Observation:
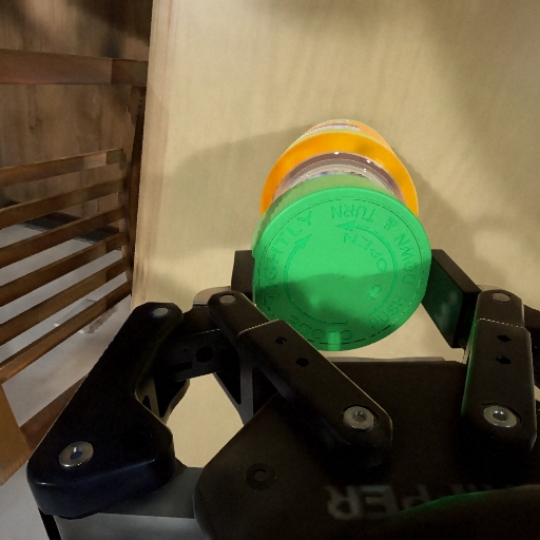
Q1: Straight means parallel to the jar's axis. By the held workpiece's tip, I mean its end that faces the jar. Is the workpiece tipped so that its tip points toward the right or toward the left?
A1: Its tip points toward the left.
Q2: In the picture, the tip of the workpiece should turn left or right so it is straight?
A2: right
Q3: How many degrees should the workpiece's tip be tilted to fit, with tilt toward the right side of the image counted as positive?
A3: 11°
